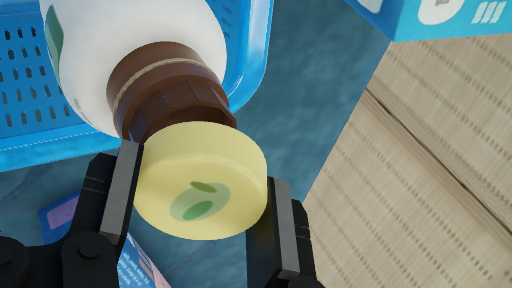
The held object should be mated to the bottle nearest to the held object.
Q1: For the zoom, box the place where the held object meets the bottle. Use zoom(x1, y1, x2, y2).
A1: zoom(100, 30, 350, 280)
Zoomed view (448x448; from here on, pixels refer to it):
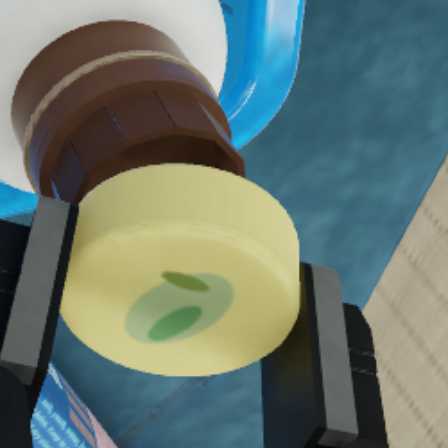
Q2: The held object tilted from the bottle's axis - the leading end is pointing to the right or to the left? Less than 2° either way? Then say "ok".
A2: right
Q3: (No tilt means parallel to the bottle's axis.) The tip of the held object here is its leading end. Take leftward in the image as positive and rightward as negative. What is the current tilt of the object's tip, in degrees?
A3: -24°
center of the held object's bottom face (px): (184, 243)
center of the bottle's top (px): (160, 205)
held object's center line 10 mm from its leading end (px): (180, 287)
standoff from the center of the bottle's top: 11 mm
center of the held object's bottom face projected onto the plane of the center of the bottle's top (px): (163, 204)
